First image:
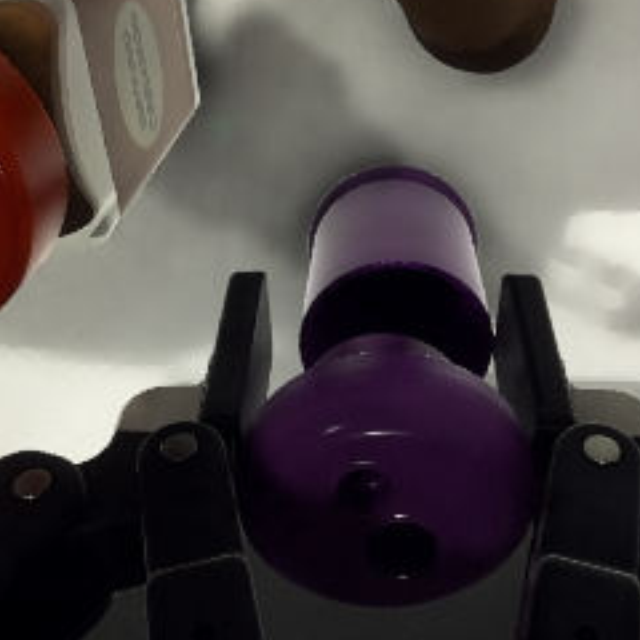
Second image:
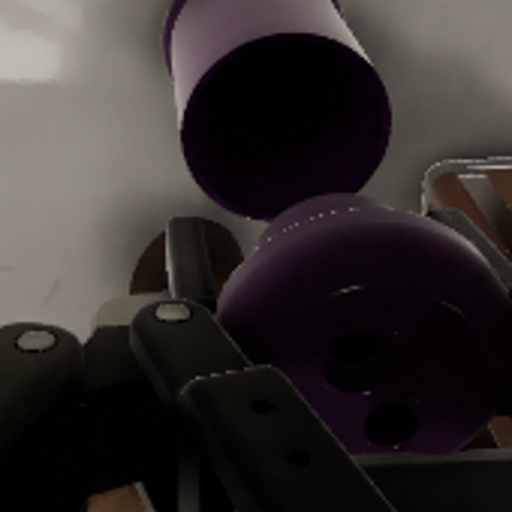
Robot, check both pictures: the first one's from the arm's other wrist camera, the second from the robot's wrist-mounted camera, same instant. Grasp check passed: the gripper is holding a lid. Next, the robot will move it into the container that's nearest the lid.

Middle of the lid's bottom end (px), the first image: [382, 402]
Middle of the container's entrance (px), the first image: [396, 348]
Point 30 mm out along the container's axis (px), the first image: [399, 435]
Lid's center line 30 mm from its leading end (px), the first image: [386, 526]
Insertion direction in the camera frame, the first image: [0.02, -0.53, 0.85]
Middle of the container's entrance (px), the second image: [286, 132]
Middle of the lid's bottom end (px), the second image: [333, 266]
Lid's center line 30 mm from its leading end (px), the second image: [373, 389]
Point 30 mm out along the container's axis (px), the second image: [315, 211]
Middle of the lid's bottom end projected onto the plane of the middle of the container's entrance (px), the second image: [300, 173]
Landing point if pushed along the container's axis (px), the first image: [381, 310]

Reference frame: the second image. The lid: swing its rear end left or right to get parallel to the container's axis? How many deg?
Right, 1.0°

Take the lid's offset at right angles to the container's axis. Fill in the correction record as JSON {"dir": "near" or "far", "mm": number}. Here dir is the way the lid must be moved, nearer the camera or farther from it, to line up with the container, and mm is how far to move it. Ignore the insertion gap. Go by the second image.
{"dir": "near", "mm": 10}

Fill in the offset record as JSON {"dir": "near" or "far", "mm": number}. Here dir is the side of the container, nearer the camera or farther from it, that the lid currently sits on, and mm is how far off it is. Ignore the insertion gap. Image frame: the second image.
{"dir": "far", "mm": 10}

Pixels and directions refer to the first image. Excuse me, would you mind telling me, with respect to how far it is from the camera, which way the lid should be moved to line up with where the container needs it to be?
Farther from the camera

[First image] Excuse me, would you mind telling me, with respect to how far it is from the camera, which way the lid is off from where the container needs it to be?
Too near the camera

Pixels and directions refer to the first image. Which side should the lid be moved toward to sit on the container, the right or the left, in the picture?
right

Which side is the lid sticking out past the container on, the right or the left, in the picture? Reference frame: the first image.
left
